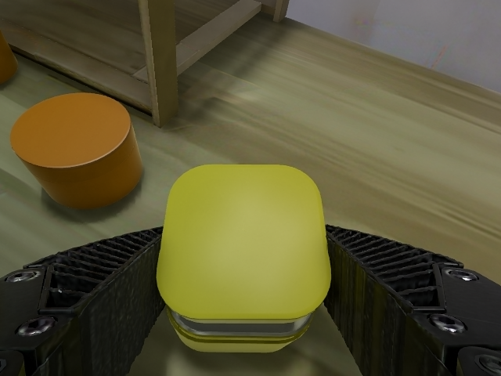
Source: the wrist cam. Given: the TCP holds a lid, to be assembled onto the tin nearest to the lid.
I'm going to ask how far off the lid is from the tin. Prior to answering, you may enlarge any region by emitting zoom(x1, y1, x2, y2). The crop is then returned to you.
zoom(110, 60, 420, 370)
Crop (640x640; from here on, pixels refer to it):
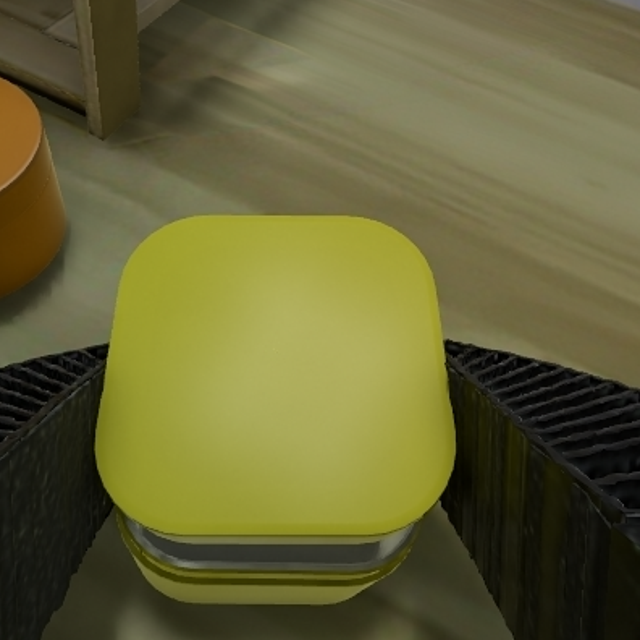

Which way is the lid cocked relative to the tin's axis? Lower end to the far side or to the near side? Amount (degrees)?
far side, 7 degrees

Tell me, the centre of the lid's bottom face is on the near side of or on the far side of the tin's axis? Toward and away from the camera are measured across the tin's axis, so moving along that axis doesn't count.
far side

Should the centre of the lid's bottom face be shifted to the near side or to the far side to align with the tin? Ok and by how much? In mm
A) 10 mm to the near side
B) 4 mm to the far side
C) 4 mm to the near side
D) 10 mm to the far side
C

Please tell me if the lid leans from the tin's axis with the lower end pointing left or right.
right

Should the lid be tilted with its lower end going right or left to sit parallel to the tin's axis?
left

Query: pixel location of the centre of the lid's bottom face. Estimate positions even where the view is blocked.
(277,375)

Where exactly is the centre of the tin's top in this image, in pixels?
(276,414)

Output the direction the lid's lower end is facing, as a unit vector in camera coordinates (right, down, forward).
[-0.01, 0.50, 0.86]

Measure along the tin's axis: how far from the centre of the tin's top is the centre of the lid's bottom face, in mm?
8 mm

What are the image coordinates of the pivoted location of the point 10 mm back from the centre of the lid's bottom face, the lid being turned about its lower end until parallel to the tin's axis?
(283,349)

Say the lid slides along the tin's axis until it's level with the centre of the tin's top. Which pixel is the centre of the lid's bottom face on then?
(273,393)

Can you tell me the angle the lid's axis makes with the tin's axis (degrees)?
8 degrees
